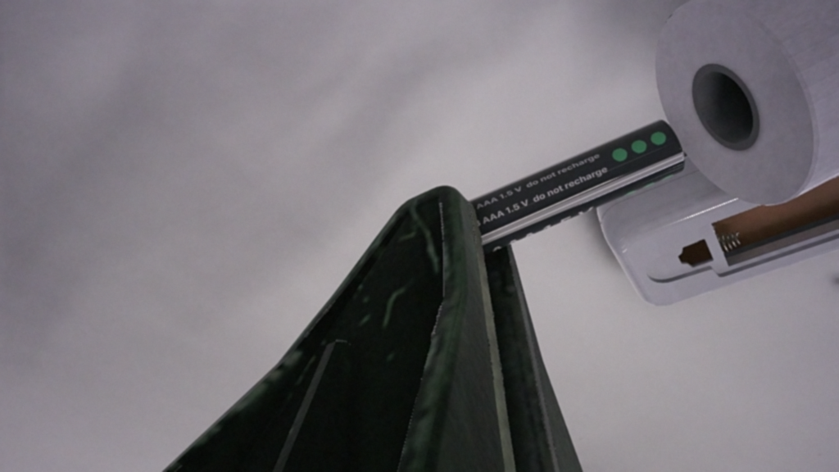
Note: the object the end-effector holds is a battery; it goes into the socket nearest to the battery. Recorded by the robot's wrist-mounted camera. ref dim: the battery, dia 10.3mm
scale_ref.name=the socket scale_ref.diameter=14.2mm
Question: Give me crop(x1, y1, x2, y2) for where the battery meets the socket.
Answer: crop(380, 0, 780, 400)
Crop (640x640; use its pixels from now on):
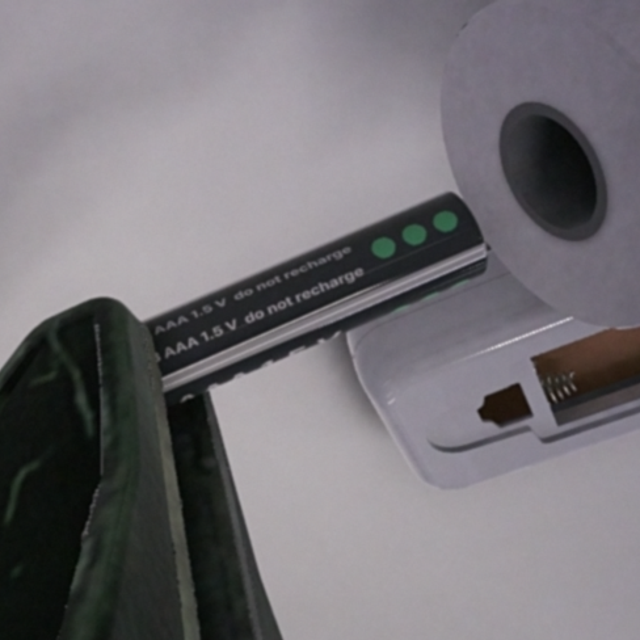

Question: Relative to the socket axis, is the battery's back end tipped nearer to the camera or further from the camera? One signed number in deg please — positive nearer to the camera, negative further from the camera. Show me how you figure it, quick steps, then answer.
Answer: If it were straight, the battery would be seen about 62° from end-on
It's seen about 71° from end-on
Its back end leans 71 - 62 = 9° further from the camera, so its leading end points nearer to the camera
Final answer: -9

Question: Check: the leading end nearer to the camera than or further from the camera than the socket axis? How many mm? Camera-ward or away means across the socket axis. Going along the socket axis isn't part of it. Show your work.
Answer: Leading end at [467, 231], socket at [550, 172]
Gap along the axis ≈ 13.2 mm
Pushed straight in, it lands at [567, 180]
Its miss has a component of 11.7 px nearer to the camera
Scale that way ≈ 5.44 px/mm
Offset = 11.7 / 5.44 = 2.2 mm
Final answer: 2.2 mm nearer

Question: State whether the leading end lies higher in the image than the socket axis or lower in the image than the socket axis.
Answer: Lower

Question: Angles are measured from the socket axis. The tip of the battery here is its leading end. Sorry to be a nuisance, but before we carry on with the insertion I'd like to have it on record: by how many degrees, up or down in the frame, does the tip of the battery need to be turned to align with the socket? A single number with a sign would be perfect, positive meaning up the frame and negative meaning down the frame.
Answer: +4°

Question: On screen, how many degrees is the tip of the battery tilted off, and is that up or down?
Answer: 4°, down
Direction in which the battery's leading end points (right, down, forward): [0.92, -0.39, -0.08]
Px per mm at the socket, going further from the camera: 5.3
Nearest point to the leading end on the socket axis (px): [451, 222]
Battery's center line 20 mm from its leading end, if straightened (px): [311, 310]
